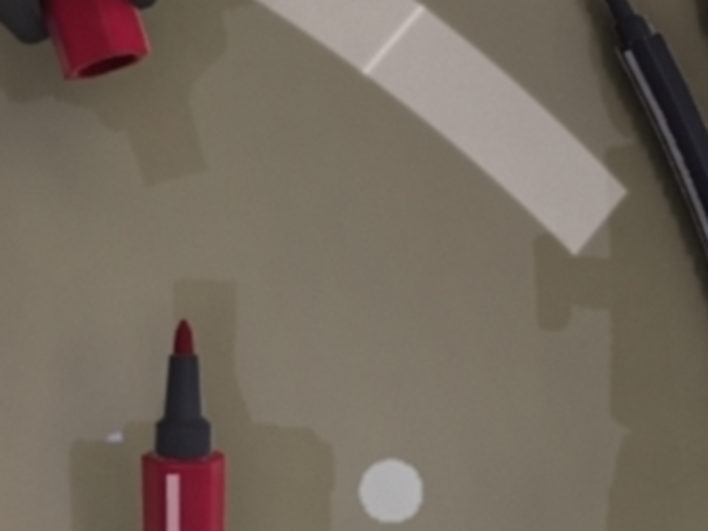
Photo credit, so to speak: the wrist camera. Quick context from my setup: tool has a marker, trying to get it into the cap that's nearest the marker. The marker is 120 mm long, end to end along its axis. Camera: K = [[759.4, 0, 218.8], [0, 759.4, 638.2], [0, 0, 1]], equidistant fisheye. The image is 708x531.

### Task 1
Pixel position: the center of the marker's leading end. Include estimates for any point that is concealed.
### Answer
(183, 318)

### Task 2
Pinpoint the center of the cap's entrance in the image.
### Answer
(106, 66)

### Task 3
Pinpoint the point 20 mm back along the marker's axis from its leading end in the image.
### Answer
(183, 471)

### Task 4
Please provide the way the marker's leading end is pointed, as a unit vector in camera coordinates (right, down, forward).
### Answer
[0.02, -0.88, -0.48]

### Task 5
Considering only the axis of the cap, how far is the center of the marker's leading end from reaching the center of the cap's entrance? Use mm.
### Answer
35 mm

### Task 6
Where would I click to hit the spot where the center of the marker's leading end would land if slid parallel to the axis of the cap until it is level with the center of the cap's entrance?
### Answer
(100, 54)

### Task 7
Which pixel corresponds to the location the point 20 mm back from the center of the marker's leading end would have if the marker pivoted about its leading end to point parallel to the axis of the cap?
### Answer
(227, 464)

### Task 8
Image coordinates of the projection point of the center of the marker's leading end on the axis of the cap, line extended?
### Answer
(184, 312)

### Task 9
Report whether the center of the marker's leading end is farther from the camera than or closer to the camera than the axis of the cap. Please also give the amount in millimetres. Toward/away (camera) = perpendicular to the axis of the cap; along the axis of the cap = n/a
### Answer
Closer, 7 mm

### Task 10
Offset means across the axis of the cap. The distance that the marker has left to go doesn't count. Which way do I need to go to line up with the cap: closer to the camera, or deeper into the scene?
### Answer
Deeper into the scene.

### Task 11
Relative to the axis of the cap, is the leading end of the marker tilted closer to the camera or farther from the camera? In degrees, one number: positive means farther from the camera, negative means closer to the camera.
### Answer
2

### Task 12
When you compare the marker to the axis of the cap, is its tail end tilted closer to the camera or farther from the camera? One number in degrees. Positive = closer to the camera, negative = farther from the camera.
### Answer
2

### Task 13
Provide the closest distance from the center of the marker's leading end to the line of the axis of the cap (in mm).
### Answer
7 mm
